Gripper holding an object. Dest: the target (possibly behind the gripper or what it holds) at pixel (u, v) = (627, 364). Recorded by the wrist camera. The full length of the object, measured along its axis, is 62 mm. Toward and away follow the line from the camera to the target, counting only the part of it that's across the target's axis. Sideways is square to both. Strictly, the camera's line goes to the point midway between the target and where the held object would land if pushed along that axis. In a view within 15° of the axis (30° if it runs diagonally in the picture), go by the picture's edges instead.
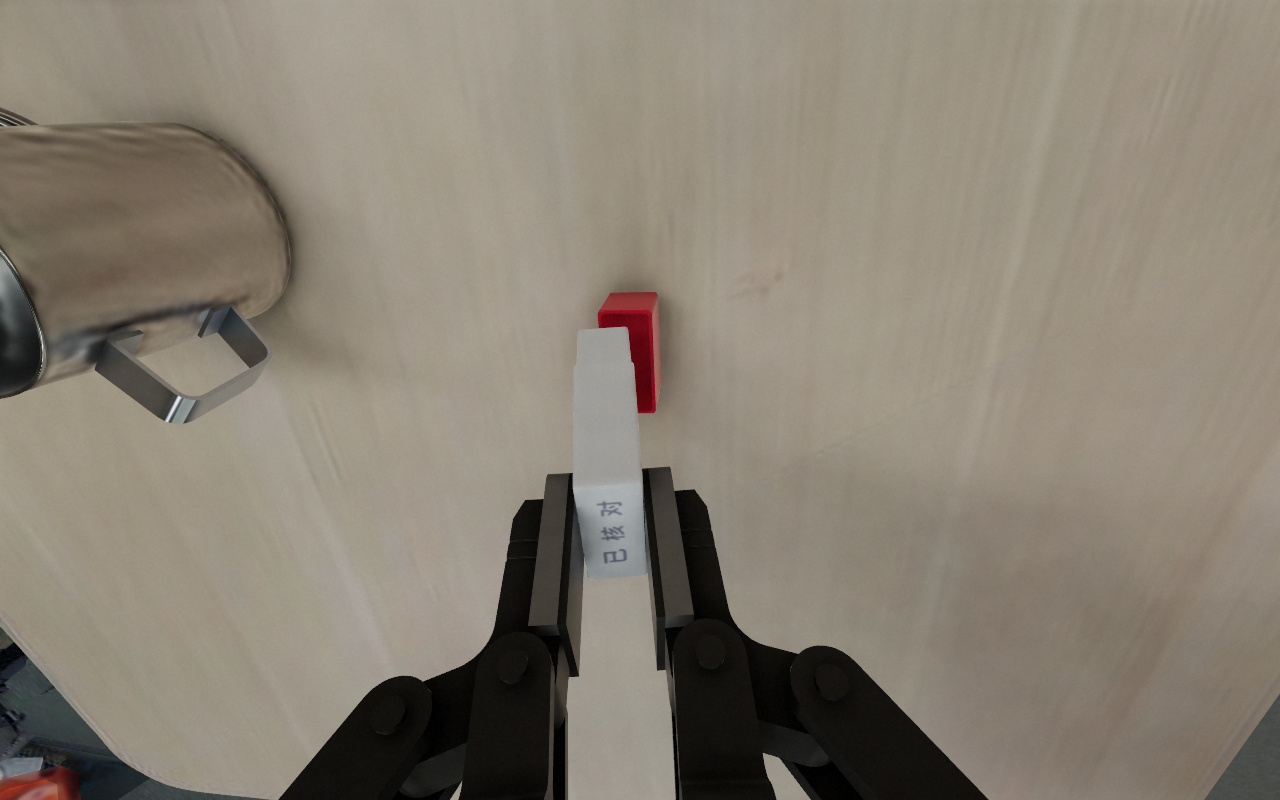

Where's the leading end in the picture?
[607, 375]

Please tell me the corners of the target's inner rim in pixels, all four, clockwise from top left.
[600, 313], [648, 312], [653, 411], [608, 410]

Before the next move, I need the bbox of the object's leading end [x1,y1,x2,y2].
[577, 326, 632, 418]

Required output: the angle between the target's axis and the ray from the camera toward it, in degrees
25 deg

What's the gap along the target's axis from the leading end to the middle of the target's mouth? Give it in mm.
9.6 mm

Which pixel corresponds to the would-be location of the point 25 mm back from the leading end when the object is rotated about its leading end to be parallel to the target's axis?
[590, 412]

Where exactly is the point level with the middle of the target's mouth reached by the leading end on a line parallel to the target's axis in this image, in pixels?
[612, 363]

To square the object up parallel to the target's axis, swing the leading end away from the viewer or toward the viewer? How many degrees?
Away, 7 deg

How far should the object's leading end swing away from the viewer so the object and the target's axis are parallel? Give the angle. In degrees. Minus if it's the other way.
7

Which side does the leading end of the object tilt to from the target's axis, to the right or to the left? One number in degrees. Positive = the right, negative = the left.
-14

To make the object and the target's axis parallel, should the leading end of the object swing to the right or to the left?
Right

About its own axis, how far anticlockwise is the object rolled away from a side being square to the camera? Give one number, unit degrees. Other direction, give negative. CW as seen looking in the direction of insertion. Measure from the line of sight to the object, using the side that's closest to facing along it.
3

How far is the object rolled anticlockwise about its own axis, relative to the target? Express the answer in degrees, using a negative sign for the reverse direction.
-1

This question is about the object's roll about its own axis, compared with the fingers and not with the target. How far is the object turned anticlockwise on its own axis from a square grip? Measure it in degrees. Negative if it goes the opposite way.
0

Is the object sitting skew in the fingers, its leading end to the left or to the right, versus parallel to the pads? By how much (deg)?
Left, 1 deg
